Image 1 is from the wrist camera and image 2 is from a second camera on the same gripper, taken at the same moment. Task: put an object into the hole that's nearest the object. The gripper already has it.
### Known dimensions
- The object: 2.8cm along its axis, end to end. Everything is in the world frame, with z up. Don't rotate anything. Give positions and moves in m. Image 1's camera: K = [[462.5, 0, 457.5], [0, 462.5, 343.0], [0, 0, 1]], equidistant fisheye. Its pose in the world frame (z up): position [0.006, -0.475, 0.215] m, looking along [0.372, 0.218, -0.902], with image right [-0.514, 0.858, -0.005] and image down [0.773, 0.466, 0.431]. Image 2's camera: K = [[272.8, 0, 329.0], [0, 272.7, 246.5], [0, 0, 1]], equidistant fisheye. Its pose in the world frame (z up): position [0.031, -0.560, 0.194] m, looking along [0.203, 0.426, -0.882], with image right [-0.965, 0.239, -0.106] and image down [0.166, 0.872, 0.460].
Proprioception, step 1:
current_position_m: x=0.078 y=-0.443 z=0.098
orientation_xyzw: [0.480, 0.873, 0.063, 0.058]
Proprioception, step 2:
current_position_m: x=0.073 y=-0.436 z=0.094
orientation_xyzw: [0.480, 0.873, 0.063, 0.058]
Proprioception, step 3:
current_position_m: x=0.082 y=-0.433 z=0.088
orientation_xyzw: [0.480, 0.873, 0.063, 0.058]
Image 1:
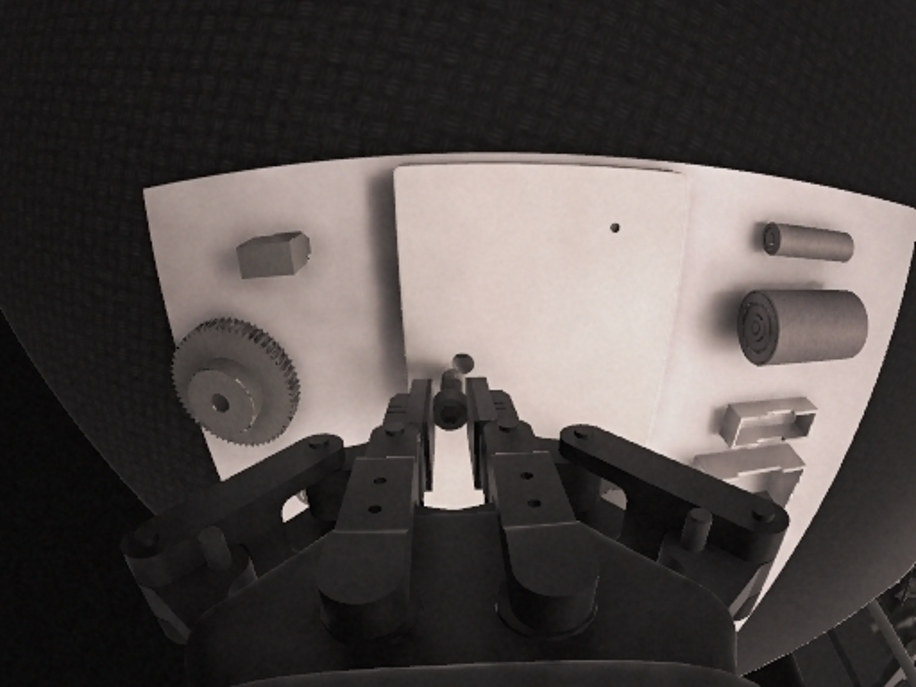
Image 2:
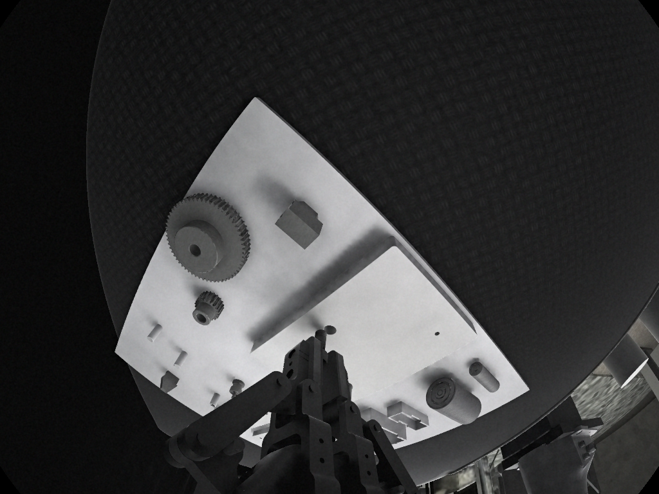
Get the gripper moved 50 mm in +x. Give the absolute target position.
x=0.132 y=-0.433 z=0.088
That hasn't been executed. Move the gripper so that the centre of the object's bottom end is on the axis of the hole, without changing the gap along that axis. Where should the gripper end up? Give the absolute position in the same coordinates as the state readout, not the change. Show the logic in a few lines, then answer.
Now at x=0.082 y=-0.433 z=0.088
Move by x=-0.006 y=0.001 z=0.000
x: 0.082 - 0.006 = 0.076
y: -0.433 + 0.001 = -0.432
z: 0.088 + 0.000 = 0.088
Final answer: x=0.076 y=-0.432 z=0.088
